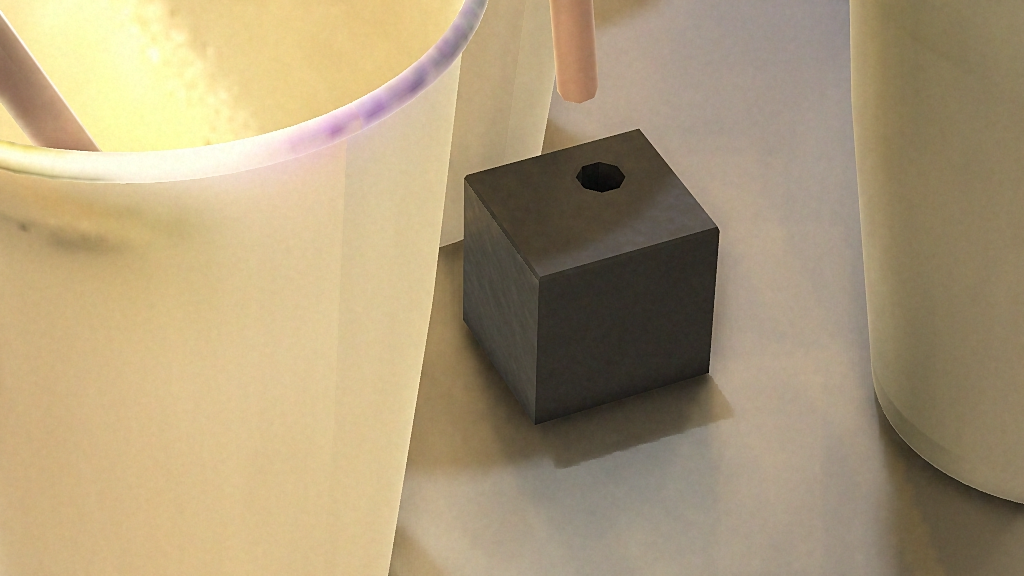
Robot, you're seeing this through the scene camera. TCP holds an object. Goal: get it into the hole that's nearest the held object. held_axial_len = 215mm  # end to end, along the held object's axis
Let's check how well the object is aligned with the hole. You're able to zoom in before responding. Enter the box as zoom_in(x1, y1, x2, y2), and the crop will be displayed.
zoom_in(390, 0, 780, 390)
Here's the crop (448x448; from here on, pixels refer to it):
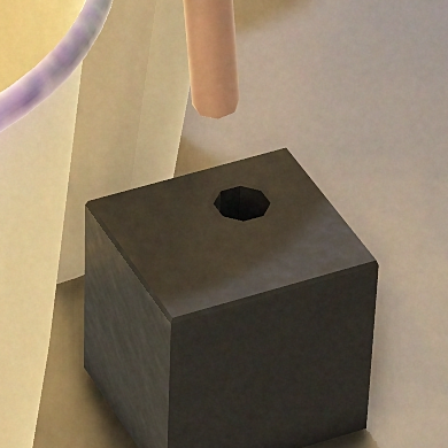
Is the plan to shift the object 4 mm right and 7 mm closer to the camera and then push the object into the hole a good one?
No. That move goes the wrong way. Swing the object's rear end 5° right and 8° farther from the camera, pivoting on its leading end. Shift the object 4 mm right and 7 mm farther from the camera. Then slide it straight in.
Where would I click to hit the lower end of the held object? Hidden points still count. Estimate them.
[216, 103]
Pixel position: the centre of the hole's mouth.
[242, 203]
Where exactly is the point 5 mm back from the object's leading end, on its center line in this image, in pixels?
[213, 73]
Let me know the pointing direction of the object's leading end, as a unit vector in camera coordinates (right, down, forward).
[0.07, 0.67, 0.74]
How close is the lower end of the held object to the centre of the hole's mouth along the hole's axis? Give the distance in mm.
21 mm
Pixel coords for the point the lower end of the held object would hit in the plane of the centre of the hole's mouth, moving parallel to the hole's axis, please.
[211, 239]
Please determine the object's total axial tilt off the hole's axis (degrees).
9°
